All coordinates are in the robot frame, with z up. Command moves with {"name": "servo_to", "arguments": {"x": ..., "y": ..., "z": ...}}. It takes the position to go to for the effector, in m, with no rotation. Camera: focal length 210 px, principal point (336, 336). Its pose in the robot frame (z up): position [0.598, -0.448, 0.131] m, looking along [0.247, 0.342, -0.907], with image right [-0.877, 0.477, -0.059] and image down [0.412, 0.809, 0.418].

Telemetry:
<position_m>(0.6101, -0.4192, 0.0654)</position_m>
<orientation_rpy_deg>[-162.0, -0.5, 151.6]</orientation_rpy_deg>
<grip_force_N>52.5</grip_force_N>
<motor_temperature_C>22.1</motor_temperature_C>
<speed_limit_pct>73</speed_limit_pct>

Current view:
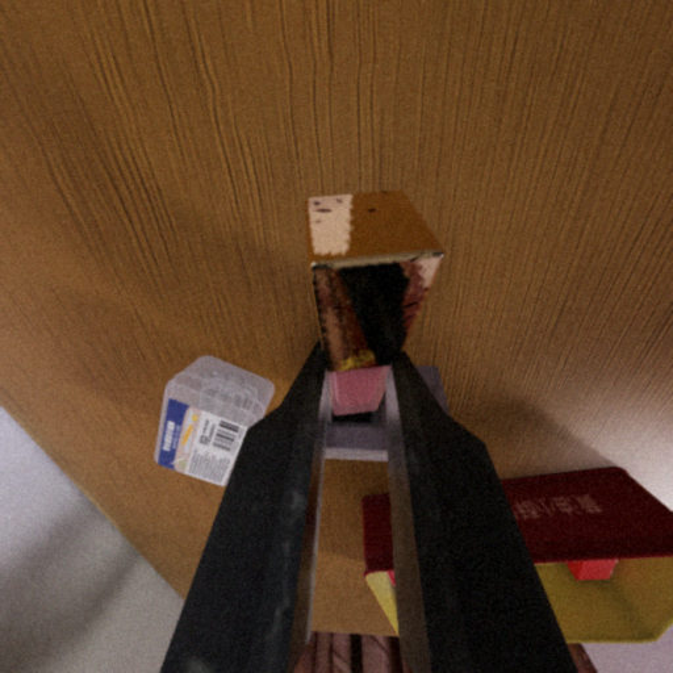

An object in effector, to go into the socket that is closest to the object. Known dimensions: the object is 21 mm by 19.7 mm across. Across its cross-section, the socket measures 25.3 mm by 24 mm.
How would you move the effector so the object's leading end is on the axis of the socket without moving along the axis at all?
{"name": "servo_to", "arguments": {"x": 0.6098, "y": -0.4190, "z": 0.0655}}
